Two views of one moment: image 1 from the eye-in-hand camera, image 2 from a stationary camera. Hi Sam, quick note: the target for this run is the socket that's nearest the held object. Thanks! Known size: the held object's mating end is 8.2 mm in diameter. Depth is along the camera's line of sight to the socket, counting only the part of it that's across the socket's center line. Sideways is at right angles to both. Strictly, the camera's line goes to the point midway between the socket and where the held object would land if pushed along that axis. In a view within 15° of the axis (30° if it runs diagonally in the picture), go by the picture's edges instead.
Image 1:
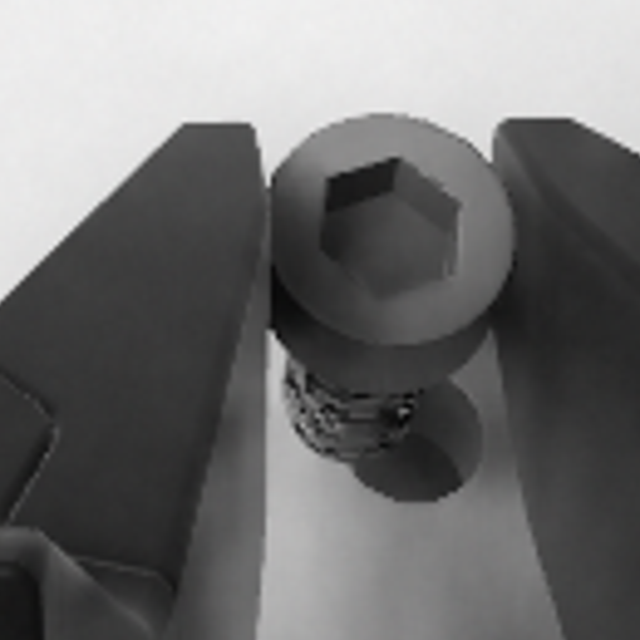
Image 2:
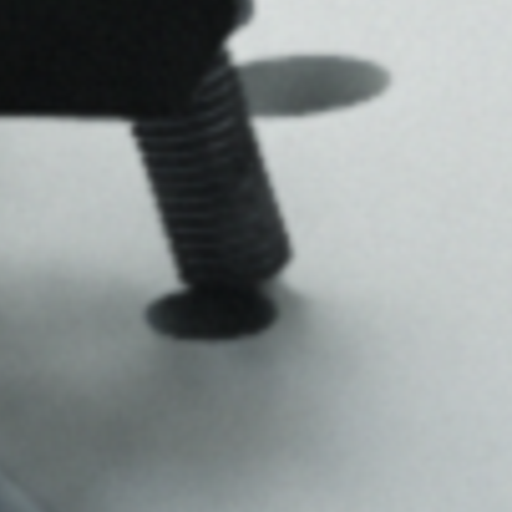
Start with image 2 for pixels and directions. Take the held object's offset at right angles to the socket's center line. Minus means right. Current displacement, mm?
-2.2 mm
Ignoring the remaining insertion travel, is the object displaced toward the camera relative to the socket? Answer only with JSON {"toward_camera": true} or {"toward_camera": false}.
{"toward_camera": false}
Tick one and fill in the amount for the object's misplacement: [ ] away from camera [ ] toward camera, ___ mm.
Away from camera, 3.6 mm
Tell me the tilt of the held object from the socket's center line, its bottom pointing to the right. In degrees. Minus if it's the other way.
7
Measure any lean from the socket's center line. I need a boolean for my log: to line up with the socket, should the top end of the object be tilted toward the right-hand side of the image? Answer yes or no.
yes
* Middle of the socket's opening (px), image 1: (411, 432)
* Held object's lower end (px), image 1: (348, 397)
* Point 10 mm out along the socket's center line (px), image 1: (427, 361)
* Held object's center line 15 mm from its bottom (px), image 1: (368, 313)
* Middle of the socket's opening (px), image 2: (209, 312)
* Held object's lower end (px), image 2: (235, 268)
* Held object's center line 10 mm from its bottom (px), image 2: (199, 152)
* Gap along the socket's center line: 1.9 mm
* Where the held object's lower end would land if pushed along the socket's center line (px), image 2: (238, 289)
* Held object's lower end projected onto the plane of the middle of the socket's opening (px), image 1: (345, 410)
